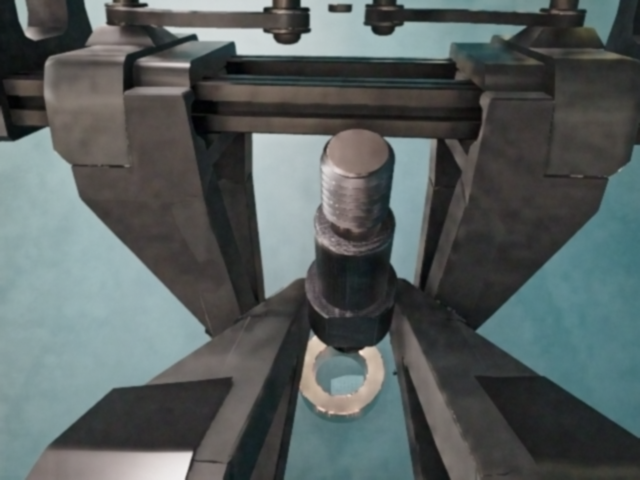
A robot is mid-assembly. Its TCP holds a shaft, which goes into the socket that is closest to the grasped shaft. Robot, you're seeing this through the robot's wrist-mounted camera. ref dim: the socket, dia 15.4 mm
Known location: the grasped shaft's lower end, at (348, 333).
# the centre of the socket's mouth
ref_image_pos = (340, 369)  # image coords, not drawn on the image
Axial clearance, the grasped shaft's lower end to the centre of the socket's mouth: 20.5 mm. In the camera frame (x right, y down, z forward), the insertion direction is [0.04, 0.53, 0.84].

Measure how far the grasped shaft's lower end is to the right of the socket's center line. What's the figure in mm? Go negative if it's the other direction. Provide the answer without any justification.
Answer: 2

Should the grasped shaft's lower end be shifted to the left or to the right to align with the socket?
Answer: left

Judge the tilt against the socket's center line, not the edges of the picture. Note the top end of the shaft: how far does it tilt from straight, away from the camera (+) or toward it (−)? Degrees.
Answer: 2.3°

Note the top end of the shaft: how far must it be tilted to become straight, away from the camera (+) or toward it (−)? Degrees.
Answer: -2.3°

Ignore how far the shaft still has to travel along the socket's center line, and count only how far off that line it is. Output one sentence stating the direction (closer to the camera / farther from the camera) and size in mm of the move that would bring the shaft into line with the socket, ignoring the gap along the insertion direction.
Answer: Move it 2 mm closer to the camera.

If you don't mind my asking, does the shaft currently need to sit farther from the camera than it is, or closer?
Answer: closer

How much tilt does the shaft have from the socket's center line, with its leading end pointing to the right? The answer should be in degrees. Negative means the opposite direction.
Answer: -0.9

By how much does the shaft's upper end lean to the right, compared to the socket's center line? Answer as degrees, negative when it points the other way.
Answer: 0.9

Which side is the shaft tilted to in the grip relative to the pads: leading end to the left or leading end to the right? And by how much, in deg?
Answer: left, 0.4 degrees

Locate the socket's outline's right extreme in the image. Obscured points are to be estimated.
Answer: (367, 369)

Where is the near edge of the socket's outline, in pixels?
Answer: (340, 396)

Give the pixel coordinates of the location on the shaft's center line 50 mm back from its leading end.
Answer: (353, 214)

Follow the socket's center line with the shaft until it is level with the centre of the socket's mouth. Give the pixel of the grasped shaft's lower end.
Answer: (347, 361)
